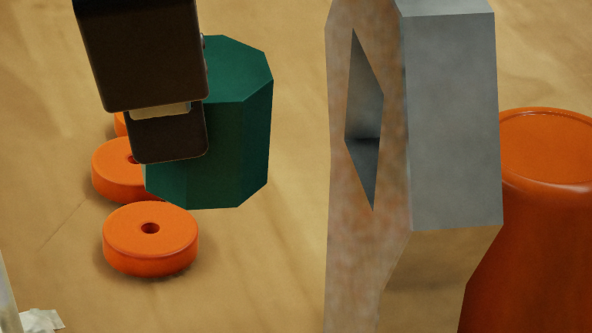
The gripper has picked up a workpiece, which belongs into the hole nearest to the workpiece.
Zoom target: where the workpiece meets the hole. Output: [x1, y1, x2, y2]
[170, 0, 500, 330]
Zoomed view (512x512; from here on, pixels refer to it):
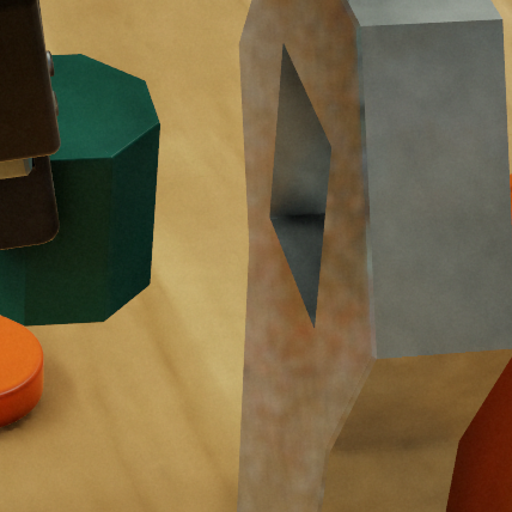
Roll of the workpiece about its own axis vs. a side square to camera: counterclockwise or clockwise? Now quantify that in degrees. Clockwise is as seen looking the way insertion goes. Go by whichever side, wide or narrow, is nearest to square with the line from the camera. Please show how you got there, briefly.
Across its leading end, its midline runs from (143, 263) to (153, 100)
Square to the camera, that would run from (154, 281) to (142, 85)
So it's rolled about 34° clockwise
=> 34° clockwise
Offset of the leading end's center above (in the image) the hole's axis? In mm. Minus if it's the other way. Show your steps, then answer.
Leading end at (148, 183), hole at (298, 184)
Gap along the axis ≈ 29.2 mm
Pushed straight in, it lands at (294, 175)
Its miss has a component of 9.5 px up in the image
Scale that way ≈ 5.08 px/mm
Offset = 9.5 / 5.08 = 1.9 mm
=> 1.9
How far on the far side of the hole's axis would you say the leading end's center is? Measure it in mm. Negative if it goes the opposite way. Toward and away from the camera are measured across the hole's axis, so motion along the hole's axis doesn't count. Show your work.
Leading end at (148, 183), hole at (298, 184)
Gap along the axis ≈ 29.2 mm
Pushed straight in, it lands at (294, 175)
Its miss has a component of 4.0 px farther from the camera
Scale that way ≈ 1.16 px/mm
Offset = 4.0 / 1.16 = 3.4 mm
=> 3.4
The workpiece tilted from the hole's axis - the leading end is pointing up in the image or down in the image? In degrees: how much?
0°
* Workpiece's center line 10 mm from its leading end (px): (97, 186)
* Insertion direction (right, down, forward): [0.98, -0.07, 0.18]
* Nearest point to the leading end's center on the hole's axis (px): (152, 193)
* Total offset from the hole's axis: 3.9 mm
